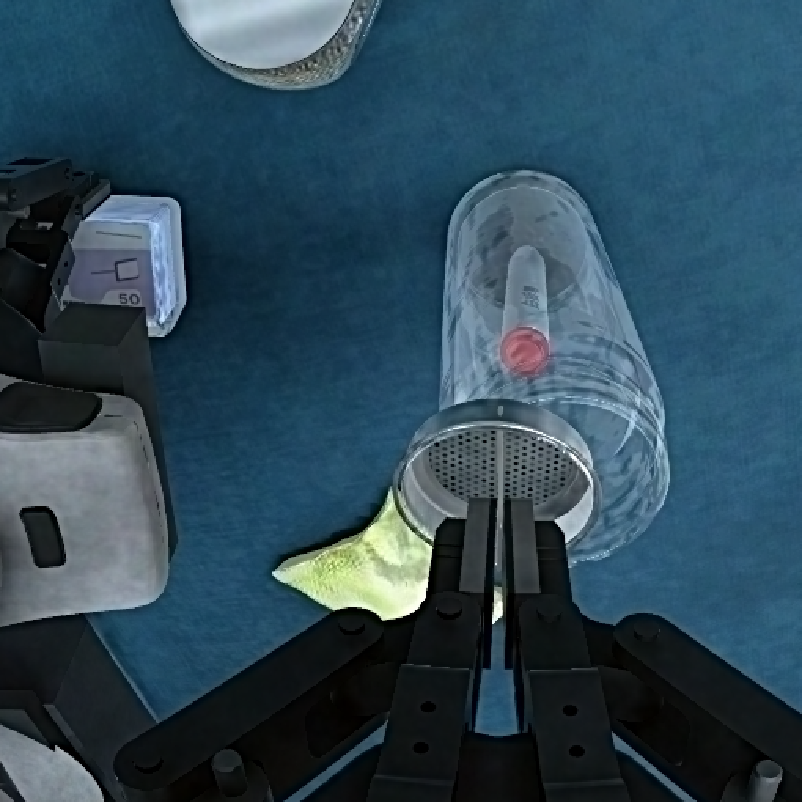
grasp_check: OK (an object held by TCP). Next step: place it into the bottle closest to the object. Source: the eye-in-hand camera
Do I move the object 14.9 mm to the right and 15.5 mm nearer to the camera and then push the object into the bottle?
No. That move goes the wrong way. Tilt the object's rear end 7.2° to the right and 8.8° nearer to the camera, pivoting on its leading end. Shift the object 14.9 mm to the right and 15.5 mm further from the camera. Then slide it straight in.
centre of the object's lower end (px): [500, 461]
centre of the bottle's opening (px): [561, 488]
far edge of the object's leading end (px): [510, 519]
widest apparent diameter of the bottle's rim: 200 px
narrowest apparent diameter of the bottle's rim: 155 px
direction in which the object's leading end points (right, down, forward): [0.06, -0.53, 0.85]
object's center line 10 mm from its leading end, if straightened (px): [501, 485]
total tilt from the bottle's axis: 11.4°
